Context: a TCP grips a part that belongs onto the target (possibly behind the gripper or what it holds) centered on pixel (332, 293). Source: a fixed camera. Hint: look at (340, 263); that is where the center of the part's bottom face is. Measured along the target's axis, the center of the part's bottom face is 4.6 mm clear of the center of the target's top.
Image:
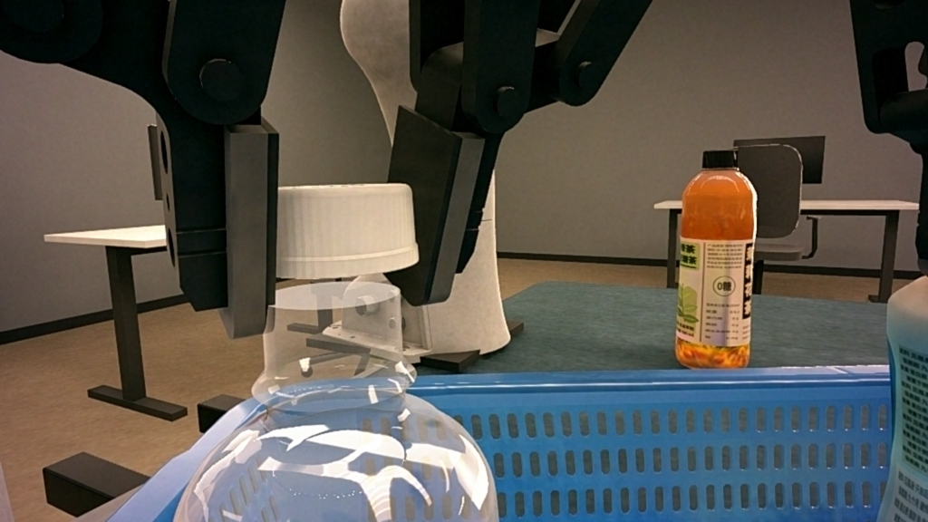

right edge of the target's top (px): (400, 289)
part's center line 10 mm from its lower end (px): (336, 212)
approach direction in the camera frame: [0.02, 0.99, 0.14]
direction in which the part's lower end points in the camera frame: [0.03, 0.99, 0.16]
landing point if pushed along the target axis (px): (341, 286)
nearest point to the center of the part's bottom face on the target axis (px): (330, 269)
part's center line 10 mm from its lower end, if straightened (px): (337, 212)

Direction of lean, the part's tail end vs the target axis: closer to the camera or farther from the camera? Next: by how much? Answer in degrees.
1° closer

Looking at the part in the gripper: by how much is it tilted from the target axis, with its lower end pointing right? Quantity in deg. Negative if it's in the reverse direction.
+1

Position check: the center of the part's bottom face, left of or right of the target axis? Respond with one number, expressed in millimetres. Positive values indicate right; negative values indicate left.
+1.8

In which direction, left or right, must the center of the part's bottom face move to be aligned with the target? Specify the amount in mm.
1.8 mm left

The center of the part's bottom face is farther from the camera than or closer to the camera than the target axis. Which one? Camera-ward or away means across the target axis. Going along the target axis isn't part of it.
farther

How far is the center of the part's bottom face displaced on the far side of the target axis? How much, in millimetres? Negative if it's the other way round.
+6.3
